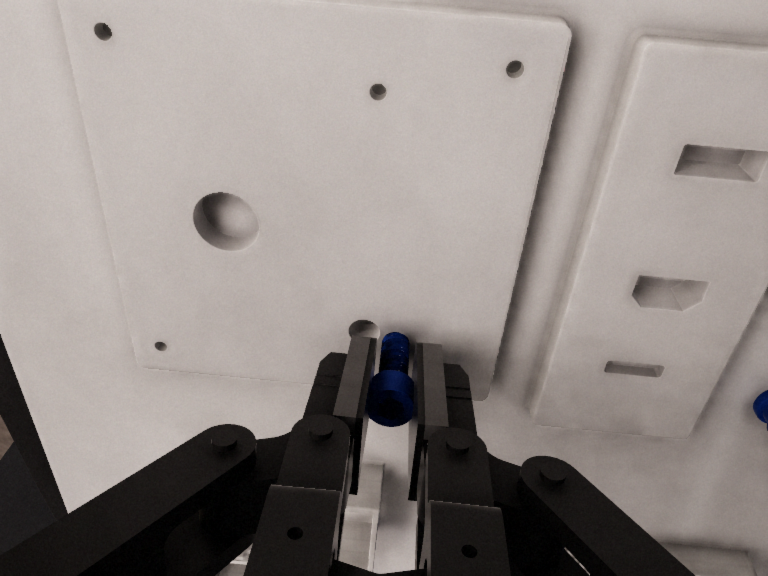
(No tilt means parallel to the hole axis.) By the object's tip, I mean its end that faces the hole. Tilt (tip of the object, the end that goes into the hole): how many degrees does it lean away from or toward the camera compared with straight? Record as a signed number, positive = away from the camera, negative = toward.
4°
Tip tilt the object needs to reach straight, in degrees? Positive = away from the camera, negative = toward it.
-4°
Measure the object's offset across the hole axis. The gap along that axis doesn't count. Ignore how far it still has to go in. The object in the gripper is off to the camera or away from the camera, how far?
Away from the camera, 1.1 mm.
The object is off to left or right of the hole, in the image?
Right
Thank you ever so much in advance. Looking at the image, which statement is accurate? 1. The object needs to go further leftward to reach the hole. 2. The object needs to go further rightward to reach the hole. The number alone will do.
1
